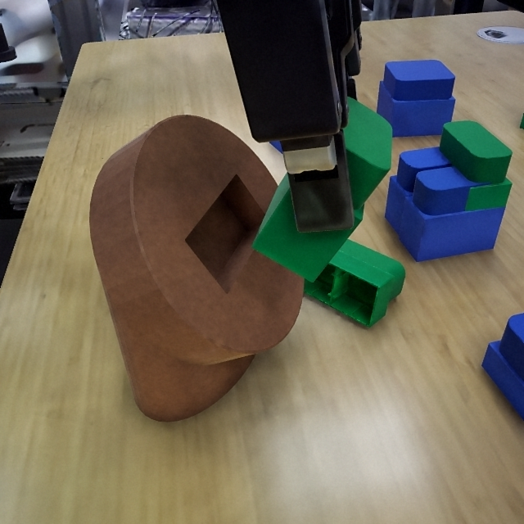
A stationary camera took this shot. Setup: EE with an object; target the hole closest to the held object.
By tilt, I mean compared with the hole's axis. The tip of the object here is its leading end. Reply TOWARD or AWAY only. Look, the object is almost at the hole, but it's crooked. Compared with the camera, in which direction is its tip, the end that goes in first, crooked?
AWAY
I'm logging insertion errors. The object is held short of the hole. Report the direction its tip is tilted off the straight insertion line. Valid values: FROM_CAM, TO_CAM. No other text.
FROM_CAM
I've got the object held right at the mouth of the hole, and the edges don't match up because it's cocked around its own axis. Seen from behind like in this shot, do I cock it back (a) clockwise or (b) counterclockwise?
a
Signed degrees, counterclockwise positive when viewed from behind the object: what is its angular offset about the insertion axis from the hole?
+2.1
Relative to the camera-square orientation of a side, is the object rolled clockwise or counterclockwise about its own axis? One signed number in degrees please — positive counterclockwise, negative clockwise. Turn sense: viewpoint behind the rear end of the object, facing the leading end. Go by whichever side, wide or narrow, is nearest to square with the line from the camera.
8.4
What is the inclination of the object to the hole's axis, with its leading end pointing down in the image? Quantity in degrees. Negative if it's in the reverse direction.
28.3
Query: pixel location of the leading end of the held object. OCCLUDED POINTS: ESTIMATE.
(294, 229)
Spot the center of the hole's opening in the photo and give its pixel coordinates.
(232, 230)
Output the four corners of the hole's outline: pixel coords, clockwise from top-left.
(236, 173), (270, 221), (227, 294), (184, 240)
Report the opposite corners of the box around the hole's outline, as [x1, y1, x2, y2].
[184, 173, 270, 294]
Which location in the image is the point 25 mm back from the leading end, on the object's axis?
(321, 190)
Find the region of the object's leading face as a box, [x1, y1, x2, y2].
[250, 185, 329, 283]
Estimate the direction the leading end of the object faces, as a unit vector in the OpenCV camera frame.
[-0.46, 0.68, 0.57]
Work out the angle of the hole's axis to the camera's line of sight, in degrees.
53.4
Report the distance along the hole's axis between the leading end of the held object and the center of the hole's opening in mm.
35 mm
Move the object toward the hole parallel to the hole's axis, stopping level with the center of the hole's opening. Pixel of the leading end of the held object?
(239, 251)
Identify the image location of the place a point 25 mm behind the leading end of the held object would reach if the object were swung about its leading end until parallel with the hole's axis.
(338, 211)
